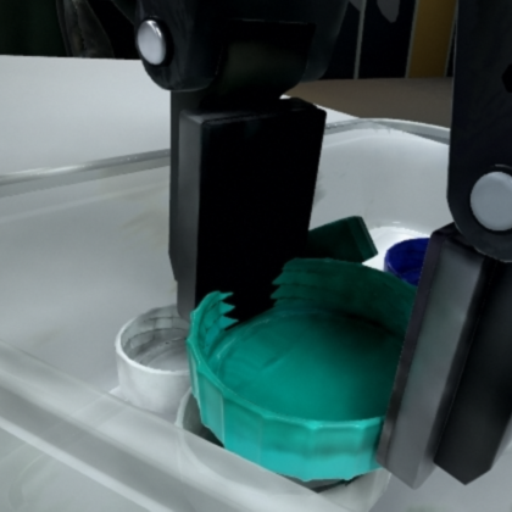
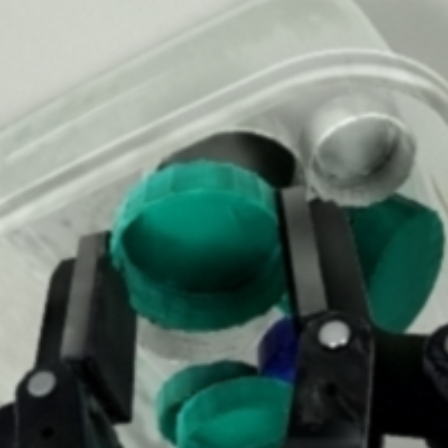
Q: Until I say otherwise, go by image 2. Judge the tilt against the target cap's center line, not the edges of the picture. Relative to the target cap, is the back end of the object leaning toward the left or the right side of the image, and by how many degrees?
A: Toward the left side, 6 degrees
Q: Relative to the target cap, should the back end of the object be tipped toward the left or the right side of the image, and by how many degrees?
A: Toward the right side, 6 degrees
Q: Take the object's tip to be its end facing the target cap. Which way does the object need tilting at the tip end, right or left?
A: Left
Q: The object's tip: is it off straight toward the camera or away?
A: Away, by 2°.
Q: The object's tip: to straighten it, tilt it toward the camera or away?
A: Toward, by 2°.
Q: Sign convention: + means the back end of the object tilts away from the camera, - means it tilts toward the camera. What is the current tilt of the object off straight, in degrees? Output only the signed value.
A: -2
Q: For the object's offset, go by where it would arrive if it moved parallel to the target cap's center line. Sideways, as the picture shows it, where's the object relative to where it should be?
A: Too far left
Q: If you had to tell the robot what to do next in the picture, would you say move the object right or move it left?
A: I'd say move it right.
